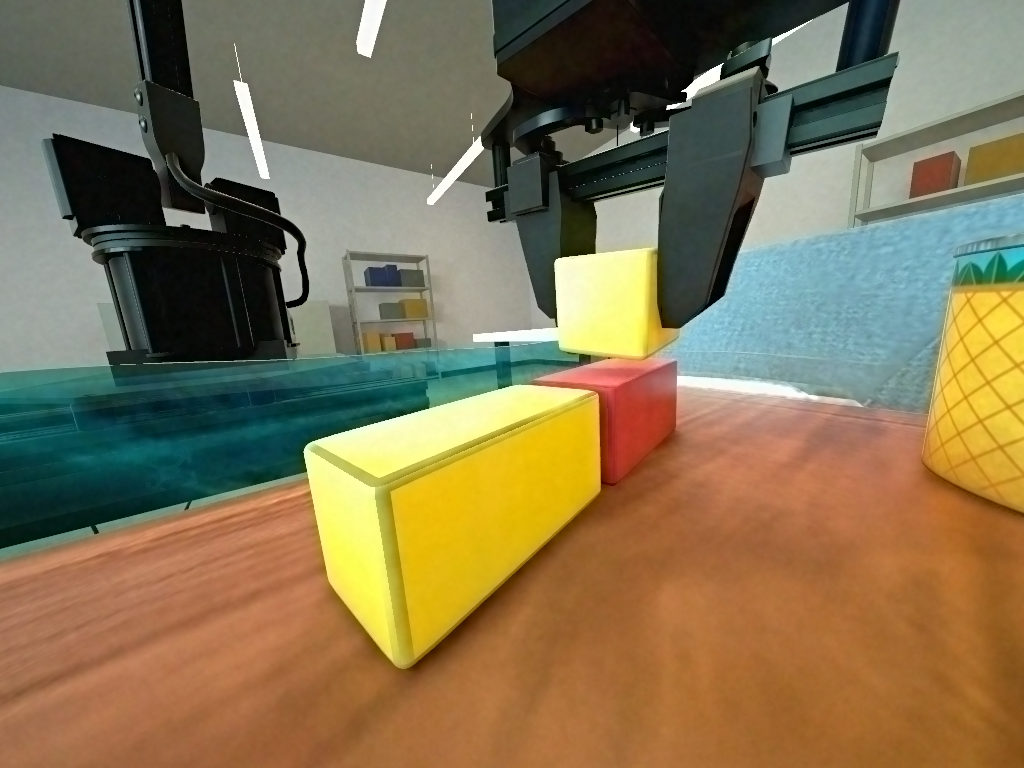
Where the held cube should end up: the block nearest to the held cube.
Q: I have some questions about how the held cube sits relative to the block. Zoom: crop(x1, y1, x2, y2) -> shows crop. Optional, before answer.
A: crop(420, 130, 760, 470)
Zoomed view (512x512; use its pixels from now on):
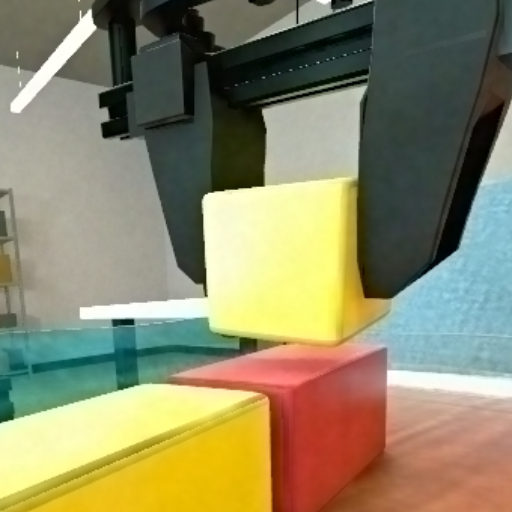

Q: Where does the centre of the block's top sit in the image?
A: (288, 358)

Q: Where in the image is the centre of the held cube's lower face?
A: (299, 324)

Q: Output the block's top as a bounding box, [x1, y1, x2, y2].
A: [160, 342, 390, 386]

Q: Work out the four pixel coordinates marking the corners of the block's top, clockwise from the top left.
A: (160, 376), (286, 342), (390, 344), (291, 386)

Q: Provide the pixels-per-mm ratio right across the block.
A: 4.4

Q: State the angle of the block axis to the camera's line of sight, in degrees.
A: 81.9

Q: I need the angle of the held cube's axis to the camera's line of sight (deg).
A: 75.3

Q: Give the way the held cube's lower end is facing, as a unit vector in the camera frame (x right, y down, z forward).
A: [0.10, 0.93, 0.35]

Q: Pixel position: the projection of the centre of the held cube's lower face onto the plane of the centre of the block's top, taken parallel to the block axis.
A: (299, 362)

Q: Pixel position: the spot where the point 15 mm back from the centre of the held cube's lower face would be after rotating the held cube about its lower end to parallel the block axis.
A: (298, 255)

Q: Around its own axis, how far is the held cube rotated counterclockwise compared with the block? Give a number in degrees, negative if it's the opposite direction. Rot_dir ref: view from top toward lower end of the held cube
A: -3.0

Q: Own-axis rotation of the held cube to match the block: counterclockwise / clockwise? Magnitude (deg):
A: 3.0 degrees counterclockwise

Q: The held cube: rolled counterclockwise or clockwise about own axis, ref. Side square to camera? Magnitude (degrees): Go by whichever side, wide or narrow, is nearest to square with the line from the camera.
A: 26.1 degrees clockwise

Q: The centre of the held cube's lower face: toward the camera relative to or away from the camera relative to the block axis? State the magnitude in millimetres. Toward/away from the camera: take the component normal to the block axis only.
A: Unclear from this view: probably between 13 mm toward and 1 mm toward. A closer look or another angle would help.

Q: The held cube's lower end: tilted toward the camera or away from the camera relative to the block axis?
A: Away

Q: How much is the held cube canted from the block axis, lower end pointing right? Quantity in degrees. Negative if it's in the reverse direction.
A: -1.4
